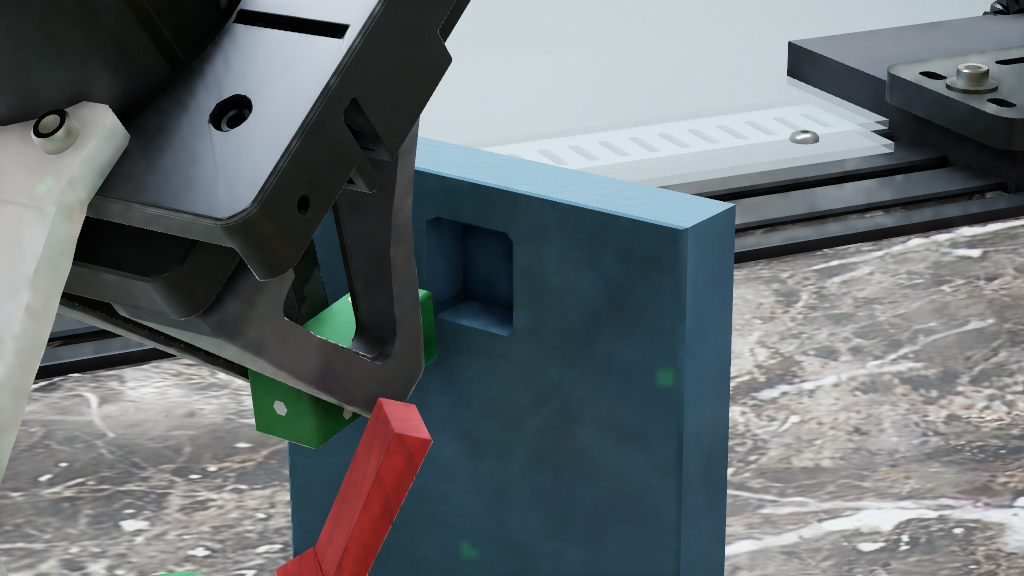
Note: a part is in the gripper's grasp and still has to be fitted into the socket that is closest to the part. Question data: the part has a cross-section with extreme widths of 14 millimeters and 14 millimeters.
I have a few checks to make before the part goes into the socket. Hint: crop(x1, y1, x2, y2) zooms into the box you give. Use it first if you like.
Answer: crop(190, 60, 600, 470)
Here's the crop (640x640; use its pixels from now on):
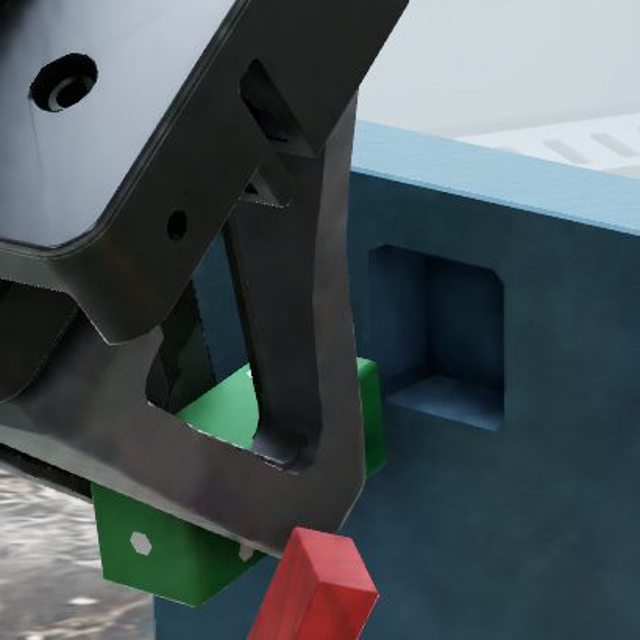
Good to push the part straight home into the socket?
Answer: No. Swing the part's rear end 8.2° up in the image, pivoting on its leading end. Shift the part 2 mm up in the image and 11 mm towards the camera. Then push it straight in.
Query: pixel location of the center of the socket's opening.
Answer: [435, 336]
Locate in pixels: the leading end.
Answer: [337, 400]
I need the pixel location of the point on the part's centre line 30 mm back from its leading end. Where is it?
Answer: [175, 518]
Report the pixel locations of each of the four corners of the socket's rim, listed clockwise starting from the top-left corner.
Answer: [367, 239], [503, 272], [504, 433], [371, 397]
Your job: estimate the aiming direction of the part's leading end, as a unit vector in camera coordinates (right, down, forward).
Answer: [0.55, -0.42, 0.73]
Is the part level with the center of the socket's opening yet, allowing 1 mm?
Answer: no
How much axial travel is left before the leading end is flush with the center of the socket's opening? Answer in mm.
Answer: 7 mm
